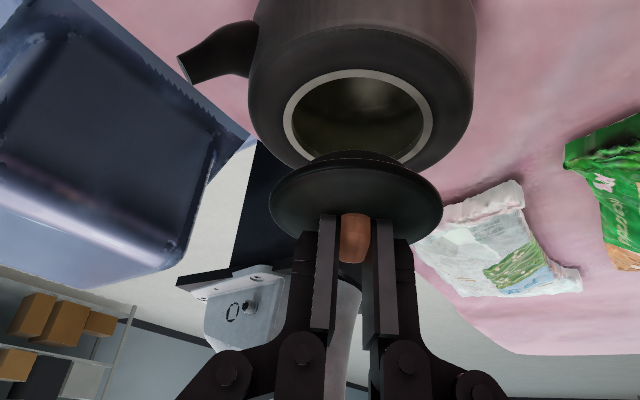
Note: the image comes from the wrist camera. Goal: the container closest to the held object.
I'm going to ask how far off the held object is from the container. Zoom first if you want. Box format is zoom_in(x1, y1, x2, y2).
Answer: zoom_in(250, 0, 560, 310)
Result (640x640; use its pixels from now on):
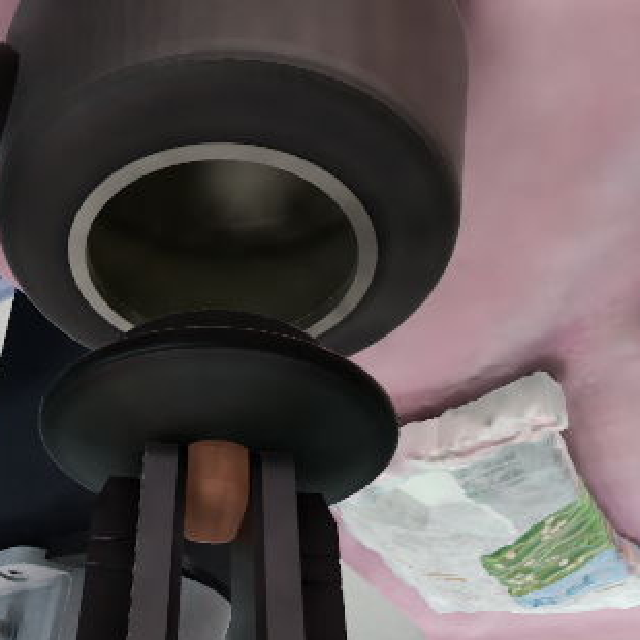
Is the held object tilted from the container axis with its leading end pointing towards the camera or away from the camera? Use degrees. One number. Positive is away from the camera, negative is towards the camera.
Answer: 0
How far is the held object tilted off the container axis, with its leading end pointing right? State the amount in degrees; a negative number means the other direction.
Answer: 0
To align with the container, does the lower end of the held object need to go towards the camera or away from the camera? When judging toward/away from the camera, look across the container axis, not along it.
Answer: Towards
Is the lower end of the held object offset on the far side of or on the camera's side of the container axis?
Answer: Far side
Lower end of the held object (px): (217, 383)
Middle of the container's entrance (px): (219, 268)
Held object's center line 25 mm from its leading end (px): (212, 512)
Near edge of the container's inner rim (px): (224, 158)
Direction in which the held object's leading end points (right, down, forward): [0.08, -0.85, 0.53]
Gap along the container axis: 25 mm
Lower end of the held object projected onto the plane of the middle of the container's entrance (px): (222, 277)
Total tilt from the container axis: 0°
